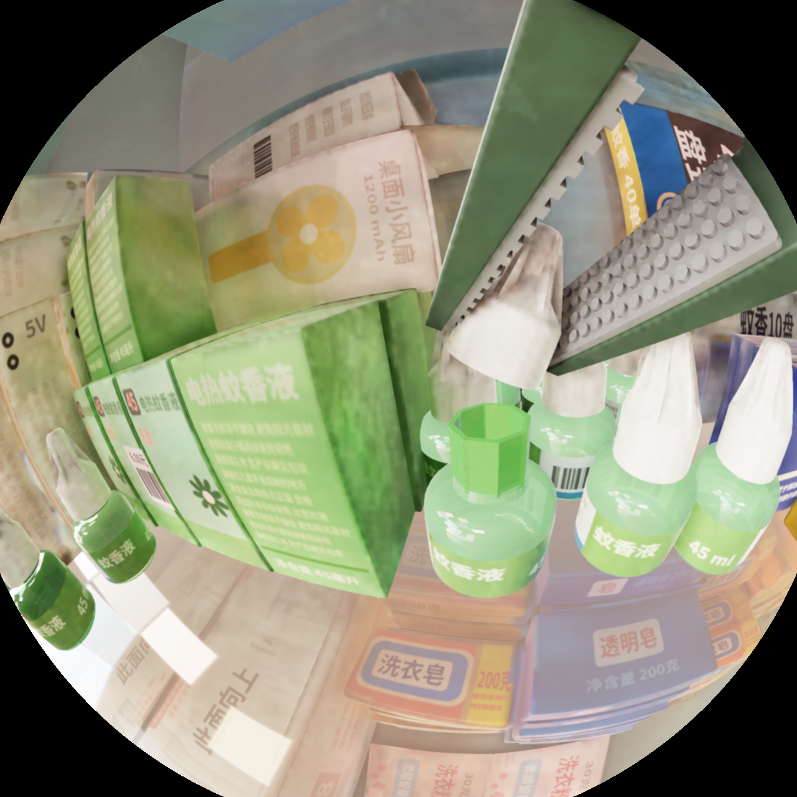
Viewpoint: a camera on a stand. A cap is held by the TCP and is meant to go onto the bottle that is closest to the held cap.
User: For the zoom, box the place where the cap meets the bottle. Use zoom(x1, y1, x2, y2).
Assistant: zoom(300, 140, 630, 470)
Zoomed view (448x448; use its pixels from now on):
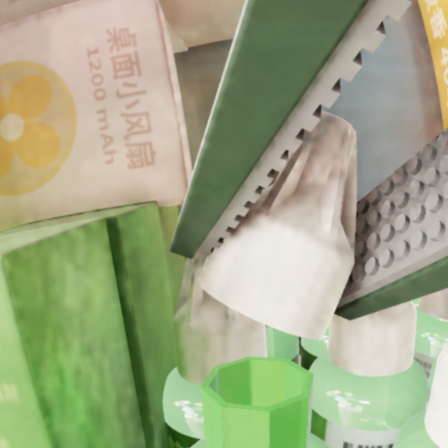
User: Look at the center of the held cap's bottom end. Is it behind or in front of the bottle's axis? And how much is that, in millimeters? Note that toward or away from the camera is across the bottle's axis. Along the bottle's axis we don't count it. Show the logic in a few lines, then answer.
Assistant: Lower end at [261, 306], bottle at [258, 380]
Gap along the axis ≈ 11.1 mm
Pushed straight on, it lands at [263, 358]
Its miss has a component of 22.2 px away from the viewer
Scale that way ≈ 2.31 px/mm
Offset = 22.2 / 2.31 = 9.6 mm
Answer: 9.6 mm behind
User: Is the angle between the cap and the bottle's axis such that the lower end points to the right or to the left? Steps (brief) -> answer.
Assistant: Lower end at [261, 306]
30 mm back along its center line: [317, 163]
If it were straight, that would be at [245, 150]
The difference has a component of 70.9 px to the right
At about 5.35 px/mm, that's 70.9 / 5.35 = 13.3 mm
Its upper end leans asin(13.3 / 30) = 26° that way, so its lower end points to the left
Answer: Left
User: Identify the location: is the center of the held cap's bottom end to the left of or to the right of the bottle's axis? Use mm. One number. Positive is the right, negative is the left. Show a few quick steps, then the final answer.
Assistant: Lower end at [261, 306], bottle at [258, 380]
Gap along the axis ≈ 11.1 mm
Pushed straight on, it lands at [263, 358]
Its miss has a component of 5.8 px to the right
Scale that way ≈ 5.05 px/mm
Offset = 5.8 / 5.05 = 1.1 mm
Answer: 1.1
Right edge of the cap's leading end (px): [322, 333]
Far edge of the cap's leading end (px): [258, 292]
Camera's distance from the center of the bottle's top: 7.6 cm
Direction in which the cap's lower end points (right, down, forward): [-0.30, 0.86, 0.41]
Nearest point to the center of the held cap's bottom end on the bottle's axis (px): [256, 324]
